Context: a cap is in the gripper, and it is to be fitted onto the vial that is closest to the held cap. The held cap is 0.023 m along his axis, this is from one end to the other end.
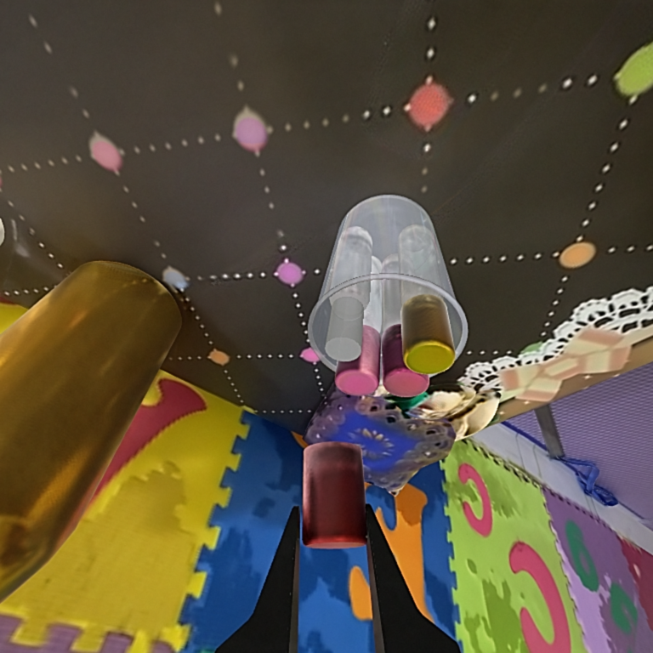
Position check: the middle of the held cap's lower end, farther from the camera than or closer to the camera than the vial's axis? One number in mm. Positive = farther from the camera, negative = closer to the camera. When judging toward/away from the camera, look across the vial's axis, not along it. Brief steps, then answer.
Leading end at (332, 451), vial at (343, 349)
Gap along the axis ≈ 33.5 mm
Pushed straight on, it lands at (342, 362)
Its miss has a component of 12.3 px farther from the camera
Scale that way ≈ 1.85 px/mm
Offset = 12.3 / 1.85 = 6.6 mm
So: 6.6
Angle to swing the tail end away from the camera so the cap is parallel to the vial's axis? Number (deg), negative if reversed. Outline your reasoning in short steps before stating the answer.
If it were straight, the cap would be seen about 64° from end-on
It's seen about 72° from end-on
Its tail end leans 72 - 64 = 8° farther from the camera, so its leading end points closer to the camera
So: -8
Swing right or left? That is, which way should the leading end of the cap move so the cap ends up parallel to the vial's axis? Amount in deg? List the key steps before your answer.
Leading end at (332, 451)
20 mm back along its center line: (335, 530)
If it were straight, that would be at (324, 527)
The difference has a component of 11.3 px right
At about 3.97 px/mm, that's 11.3 / 3.97 = 2.8 mm
Its tail end leans asin(2.8 / 20) = 8° that way, so its leading end points left
So: Right, 8°
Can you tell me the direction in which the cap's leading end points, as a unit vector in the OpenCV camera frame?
[-0.02, -0.79, 0.61]
